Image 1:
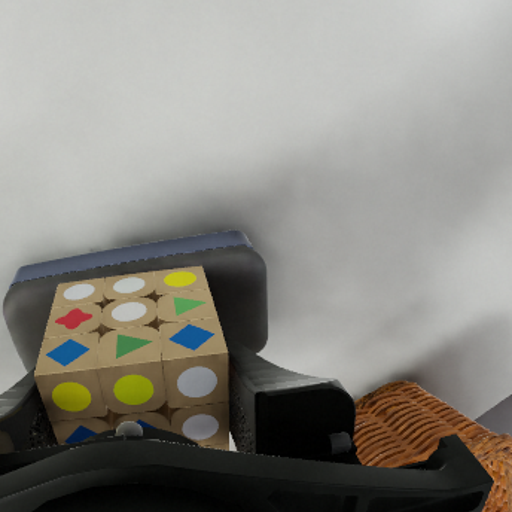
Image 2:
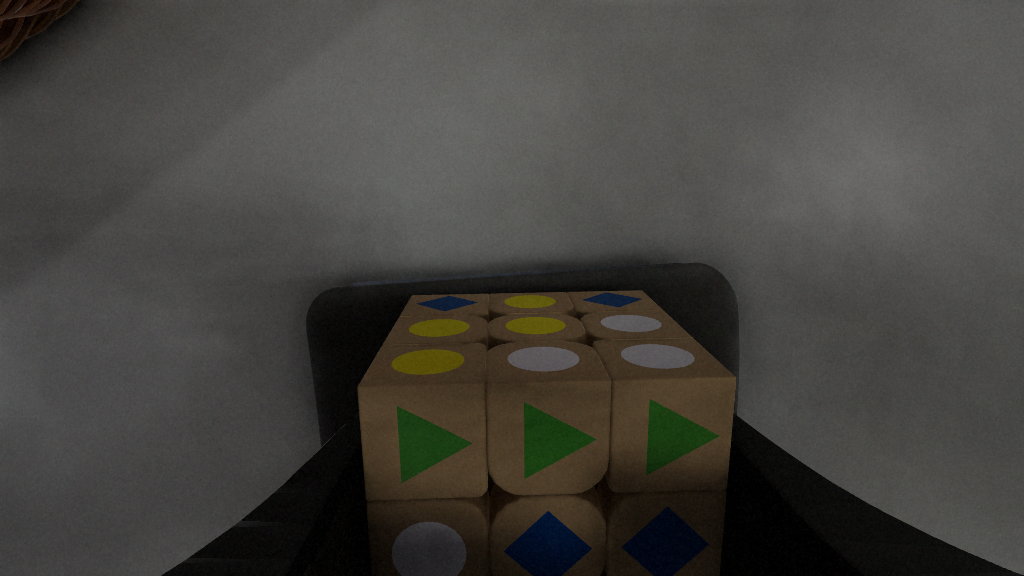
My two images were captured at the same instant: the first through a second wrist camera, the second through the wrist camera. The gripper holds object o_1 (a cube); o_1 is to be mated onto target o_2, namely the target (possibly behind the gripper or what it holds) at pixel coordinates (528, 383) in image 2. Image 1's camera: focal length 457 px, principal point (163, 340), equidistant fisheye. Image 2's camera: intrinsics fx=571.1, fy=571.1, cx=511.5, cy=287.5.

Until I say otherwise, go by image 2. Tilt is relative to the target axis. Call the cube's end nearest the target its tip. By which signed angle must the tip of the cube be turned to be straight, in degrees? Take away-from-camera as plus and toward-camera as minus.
+5°
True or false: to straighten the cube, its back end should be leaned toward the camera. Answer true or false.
true
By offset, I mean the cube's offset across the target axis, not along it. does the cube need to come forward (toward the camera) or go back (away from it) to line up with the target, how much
forward, 2.4 mm
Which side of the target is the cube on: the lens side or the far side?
the far side
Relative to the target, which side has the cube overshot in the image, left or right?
Left
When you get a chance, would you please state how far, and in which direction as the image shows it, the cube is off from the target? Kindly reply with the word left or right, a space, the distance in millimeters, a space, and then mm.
left 0.8 mm
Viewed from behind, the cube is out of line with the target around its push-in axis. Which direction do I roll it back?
Counterclockwise
